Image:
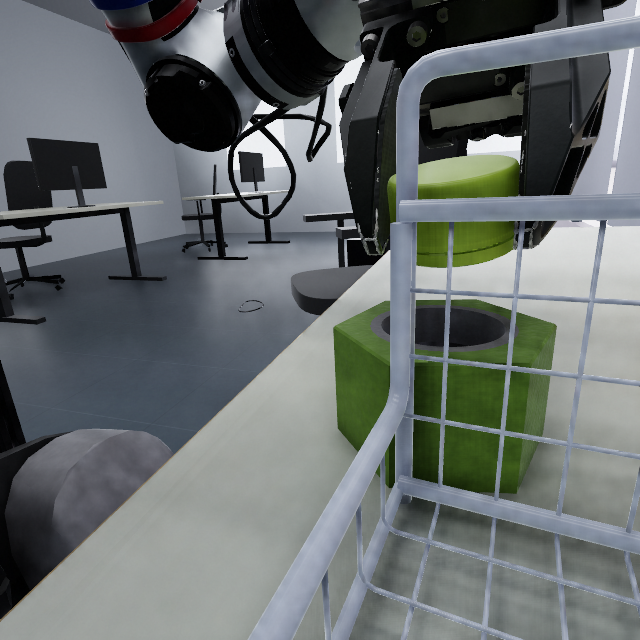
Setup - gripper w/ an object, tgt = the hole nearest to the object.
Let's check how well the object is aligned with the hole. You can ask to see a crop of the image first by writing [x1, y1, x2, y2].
[310, 90, 580, 360]
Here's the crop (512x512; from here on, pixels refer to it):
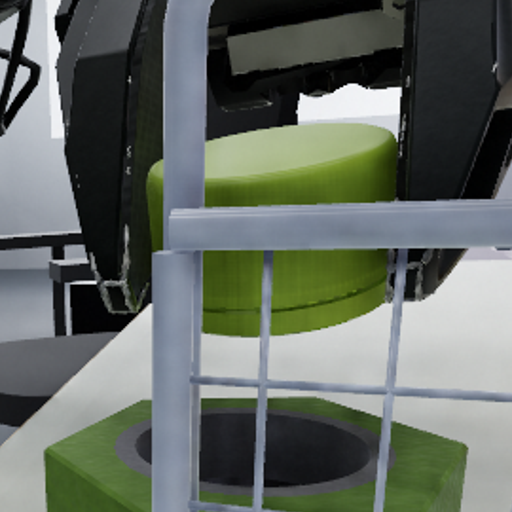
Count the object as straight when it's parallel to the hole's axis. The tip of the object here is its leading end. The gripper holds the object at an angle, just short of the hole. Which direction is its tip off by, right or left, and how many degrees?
Right, 5.1 degrees
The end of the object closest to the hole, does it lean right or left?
It leans right.
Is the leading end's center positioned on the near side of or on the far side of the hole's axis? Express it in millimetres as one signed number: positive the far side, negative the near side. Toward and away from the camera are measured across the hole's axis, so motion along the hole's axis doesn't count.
-1.2
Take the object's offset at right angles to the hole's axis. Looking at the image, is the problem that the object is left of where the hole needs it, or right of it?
It's right of it.
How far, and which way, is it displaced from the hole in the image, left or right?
2.3 mm right
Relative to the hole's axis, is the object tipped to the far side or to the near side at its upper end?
Near side
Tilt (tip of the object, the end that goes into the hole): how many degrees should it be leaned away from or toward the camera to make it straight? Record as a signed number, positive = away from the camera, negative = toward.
-11.7°
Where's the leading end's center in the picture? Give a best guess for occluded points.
[273, 293]
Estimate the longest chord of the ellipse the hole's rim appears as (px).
236 px
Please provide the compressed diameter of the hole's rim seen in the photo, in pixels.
74 px
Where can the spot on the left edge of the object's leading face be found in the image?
[160, 303]
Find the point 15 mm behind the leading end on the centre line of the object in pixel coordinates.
[267, 176]
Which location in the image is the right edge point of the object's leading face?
[397, 282]
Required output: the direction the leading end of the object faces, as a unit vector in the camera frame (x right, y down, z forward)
[0.19, 0.87, 0.46]
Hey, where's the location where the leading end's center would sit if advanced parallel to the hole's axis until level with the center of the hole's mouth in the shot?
[265, 448]
